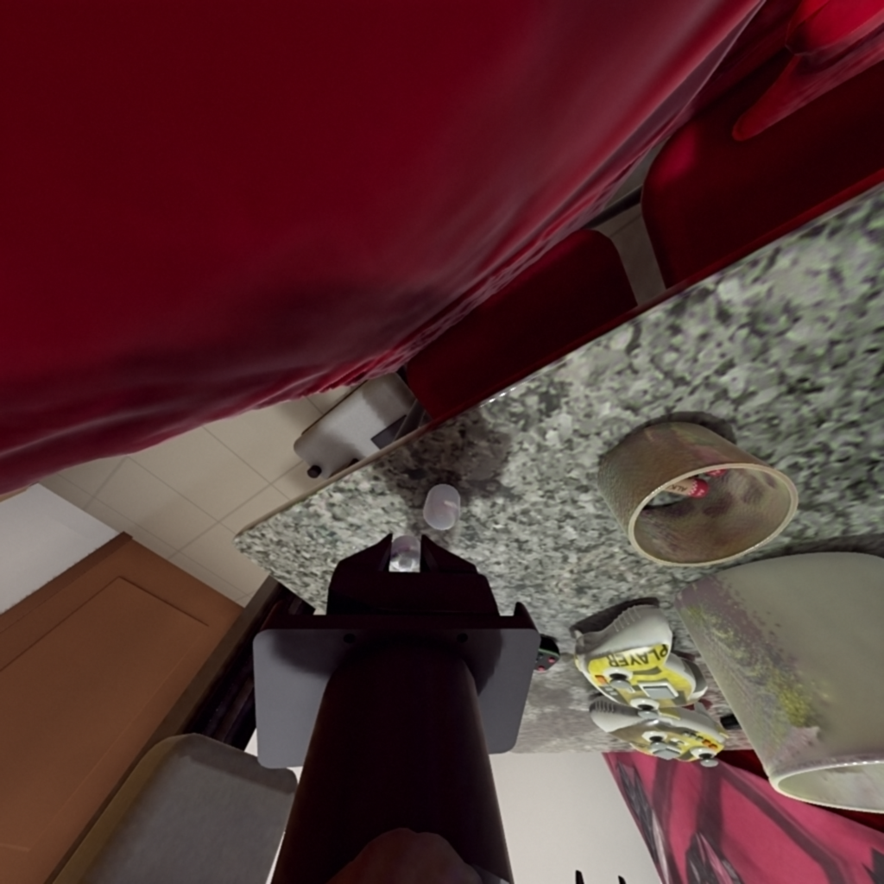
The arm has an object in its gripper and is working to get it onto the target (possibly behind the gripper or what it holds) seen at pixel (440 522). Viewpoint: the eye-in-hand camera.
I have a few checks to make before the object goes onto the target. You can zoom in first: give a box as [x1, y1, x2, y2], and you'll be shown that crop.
[330, 460, 470, 600]
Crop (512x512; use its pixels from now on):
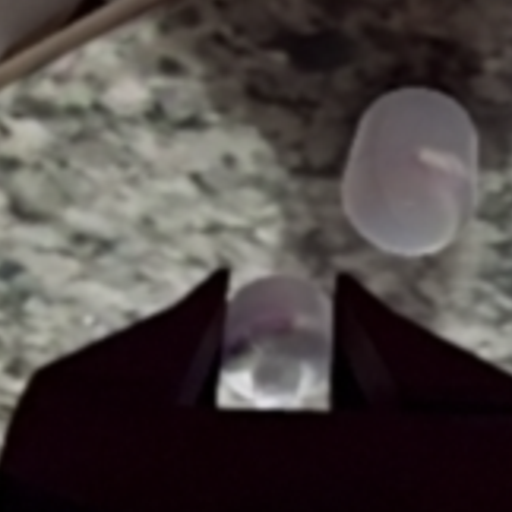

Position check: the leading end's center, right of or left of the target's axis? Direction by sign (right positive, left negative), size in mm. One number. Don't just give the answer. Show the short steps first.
Leading end at (279, 313), target at (403, 228)
Gap along the axis ≈ 13.8 mm
Pushed straight on, it lands at (293, 261)
Its miss has a component of 101.0 px left
Scale that way ≈ 4.62 px/mm
Offset = 101.0 / 4.62 = 21.9 mm
=> -21.9

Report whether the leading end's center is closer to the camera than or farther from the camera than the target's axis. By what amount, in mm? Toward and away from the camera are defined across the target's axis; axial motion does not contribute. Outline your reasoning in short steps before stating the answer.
Leading end at (279, 313), target at (403, 228)
Gap along the axis ≈ 13.8 mm
Pushed straight on, it lands at (293, 261)
Its miss has a component of 56.1 px farther from the camera
Scale that way ≈ 3.22 px/mm
Offset = 56.1 / 3.22 = 17.4 mm
=> farther, 17.4 mm

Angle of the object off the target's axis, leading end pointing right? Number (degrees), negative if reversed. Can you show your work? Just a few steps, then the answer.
Leading end at (279, 313)
20 mm back along its center line: (275, 394)
If it were straight, that would be at (255, 400)
The difference has a component of 18.5 px right
At about 5.25 px/mm, that's 18.5 / 5.25 = 3.5 mm
Its tail end leans asin(3.5 / 20) = 10° that way, so its leading end points left
=> -10

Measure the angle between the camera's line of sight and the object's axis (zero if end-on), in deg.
46 degrees

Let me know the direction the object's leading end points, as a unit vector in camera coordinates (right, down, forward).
[-0.09, -0.42, 0.91]
